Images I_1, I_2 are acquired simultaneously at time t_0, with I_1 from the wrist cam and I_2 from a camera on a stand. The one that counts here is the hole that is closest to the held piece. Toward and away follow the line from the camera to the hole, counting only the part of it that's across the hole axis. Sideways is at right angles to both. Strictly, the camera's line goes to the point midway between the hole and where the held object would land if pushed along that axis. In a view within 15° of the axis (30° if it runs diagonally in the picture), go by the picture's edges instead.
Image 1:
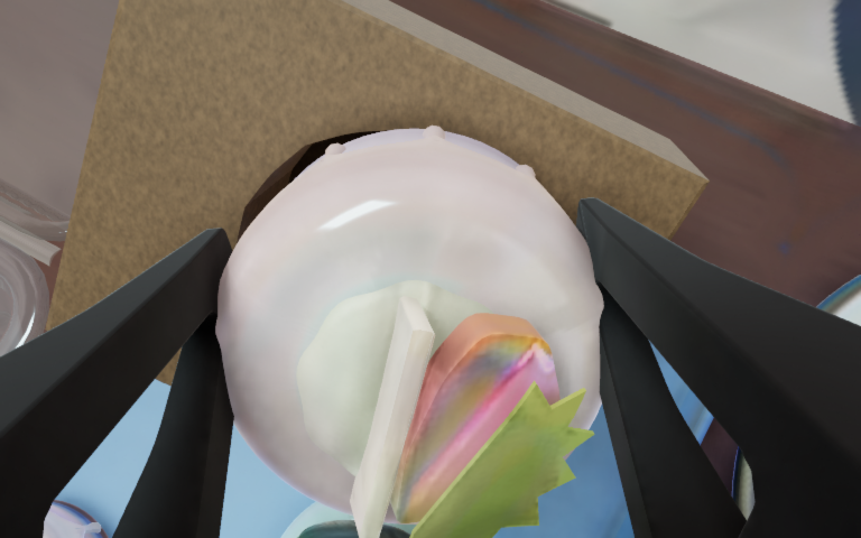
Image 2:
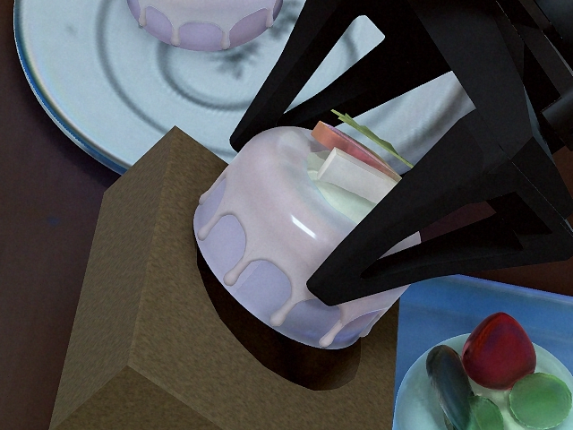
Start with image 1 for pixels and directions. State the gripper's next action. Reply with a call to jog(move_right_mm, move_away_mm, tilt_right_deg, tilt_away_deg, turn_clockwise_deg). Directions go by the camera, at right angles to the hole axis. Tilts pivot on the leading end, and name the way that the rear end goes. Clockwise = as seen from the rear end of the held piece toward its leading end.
jog(-5.8, 4.8, -6, 5, 0)
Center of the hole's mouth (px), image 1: [386, 288]
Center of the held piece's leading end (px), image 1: [415, 289]
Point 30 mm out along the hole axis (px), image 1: [354, 359]
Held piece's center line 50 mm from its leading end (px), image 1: [410, 426]
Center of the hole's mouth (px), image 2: [280, 298]
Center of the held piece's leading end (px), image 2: [279, 270]
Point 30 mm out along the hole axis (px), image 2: [342, 245]
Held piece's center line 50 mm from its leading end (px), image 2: [372, 162]
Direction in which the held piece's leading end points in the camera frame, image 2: [-0.58, 0.68, 0.46]
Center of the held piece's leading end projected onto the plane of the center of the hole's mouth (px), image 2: [269, 279]
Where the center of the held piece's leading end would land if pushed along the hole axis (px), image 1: [419, 279]
